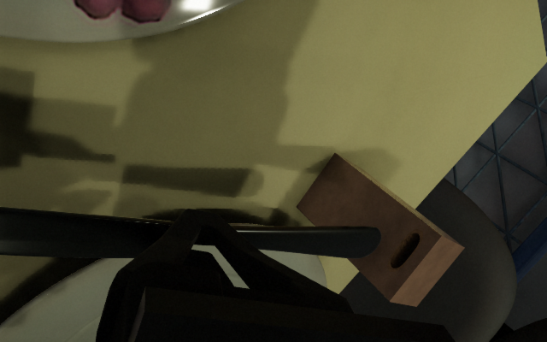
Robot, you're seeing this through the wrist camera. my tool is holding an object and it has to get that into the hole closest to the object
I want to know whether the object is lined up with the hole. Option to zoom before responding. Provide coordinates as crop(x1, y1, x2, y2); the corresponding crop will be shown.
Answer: crop(220, 122, 440, 342)
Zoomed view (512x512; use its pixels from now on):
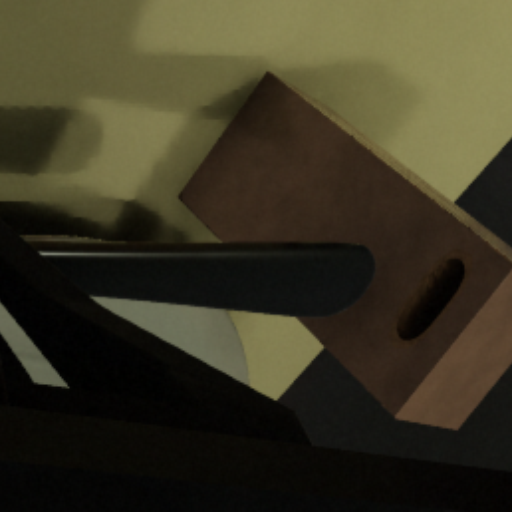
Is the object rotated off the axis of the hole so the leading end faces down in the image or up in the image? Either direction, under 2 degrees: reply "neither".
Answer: up
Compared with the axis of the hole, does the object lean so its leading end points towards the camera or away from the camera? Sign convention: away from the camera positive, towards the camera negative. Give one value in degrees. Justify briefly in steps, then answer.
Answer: Leading end at (369, 282)
50 mm back along its center line: (201, 275)
If it were straight, that would be at (251, 237)
The difference has a component of 40.7 px away from the camera
At about 4.0 px/mm, that's 40.7 / 4.0 = 10.2 mm
Its rear end leans asin(10.2 / 50) = 12° that way, so its leading end points towards the camera
Final answer: -12
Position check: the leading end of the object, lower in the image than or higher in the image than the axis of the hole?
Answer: lower
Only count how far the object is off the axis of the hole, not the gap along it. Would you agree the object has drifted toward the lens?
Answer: No
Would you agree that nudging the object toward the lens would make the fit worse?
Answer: No
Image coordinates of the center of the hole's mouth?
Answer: (430, 299)
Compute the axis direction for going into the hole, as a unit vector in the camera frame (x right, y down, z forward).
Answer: [0.64, 0.29, 0.71]
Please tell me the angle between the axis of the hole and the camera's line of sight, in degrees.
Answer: 26 degrees
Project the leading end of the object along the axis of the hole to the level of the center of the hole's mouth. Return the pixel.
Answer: (416, 299)
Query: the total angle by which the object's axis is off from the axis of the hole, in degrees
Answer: 17 degrees
